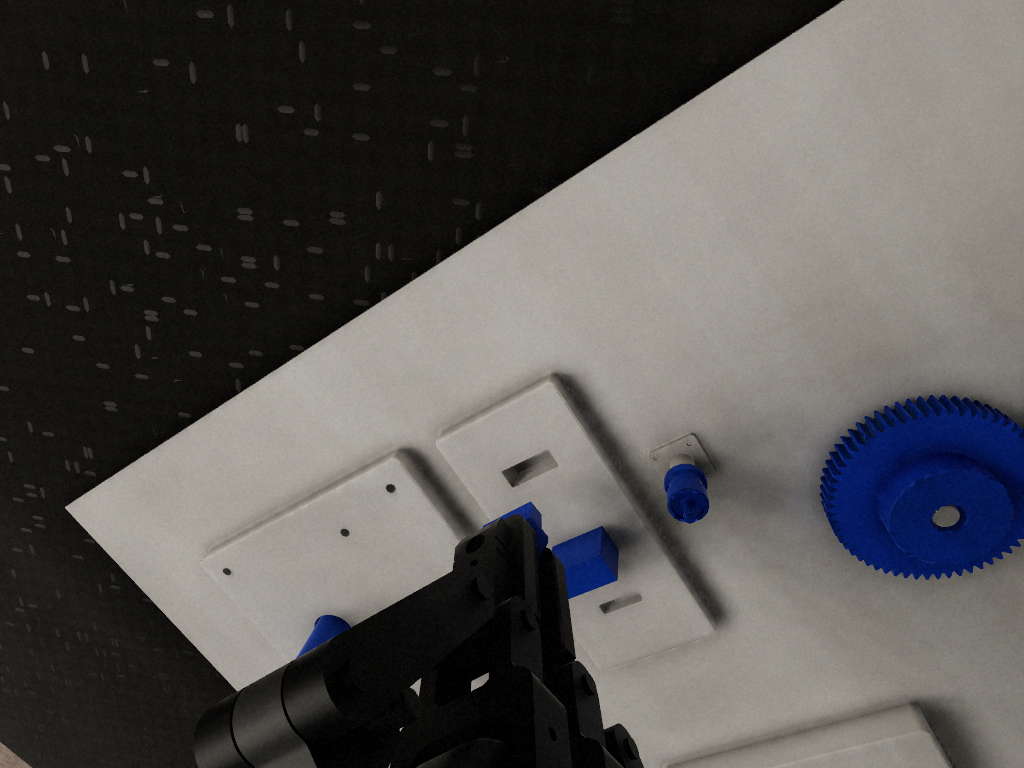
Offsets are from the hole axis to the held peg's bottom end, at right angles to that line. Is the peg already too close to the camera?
No
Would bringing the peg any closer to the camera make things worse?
No
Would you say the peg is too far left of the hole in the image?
Yes
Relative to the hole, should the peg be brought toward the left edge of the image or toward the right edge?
It should be brought toward the right edge.
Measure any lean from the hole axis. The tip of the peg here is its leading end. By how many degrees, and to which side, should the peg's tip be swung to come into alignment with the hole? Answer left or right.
9 degrees, right
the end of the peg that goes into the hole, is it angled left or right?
left
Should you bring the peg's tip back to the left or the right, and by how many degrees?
The right, 9°
